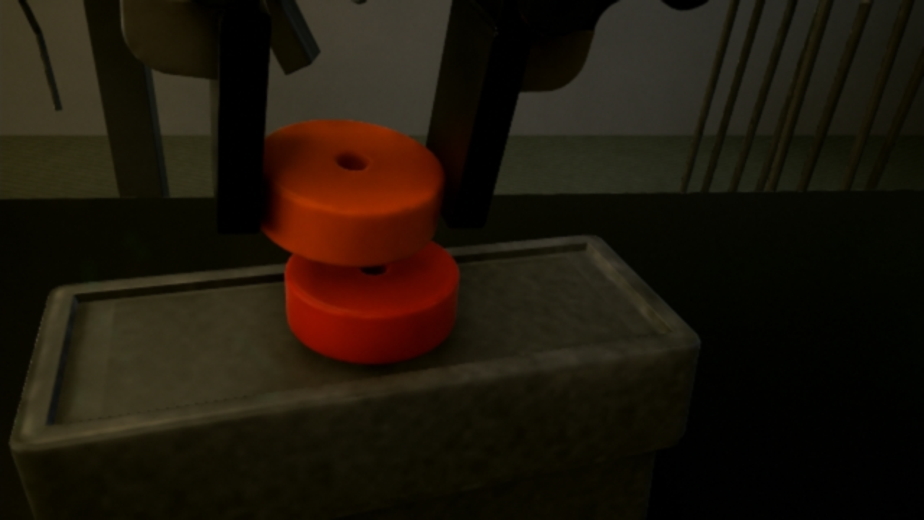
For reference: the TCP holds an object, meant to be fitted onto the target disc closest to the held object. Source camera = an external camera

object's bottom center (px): (346, 214)
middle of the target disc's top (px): (373, 265)
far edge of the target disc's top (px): (372, 224)
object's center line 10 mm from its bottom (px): (351, 168)
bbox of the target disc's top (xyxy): [285, 225, 459, 314]
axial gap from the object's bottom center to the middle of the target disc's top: 11 mm
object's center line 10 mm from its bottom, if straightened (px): (346, 165)

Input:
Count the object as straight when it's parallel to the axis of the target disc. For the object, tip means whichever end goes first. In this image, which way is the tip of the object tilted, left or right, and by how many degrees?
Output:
Left, 6.0 degrees

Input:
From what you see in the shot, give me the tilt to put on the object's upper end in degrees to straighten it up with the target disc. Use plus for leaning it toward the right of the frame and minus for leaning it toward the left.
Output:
-6.0°

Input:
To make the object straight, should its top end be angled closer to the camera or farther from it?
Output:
It should be angled farther from the camera.

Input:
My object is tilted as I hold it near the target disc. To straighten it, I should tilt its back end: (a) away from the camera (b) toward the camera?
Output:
a

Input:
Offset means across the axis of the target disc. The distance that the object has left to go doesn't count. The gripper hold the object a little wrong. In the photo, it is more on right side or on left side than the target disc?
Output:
Left side
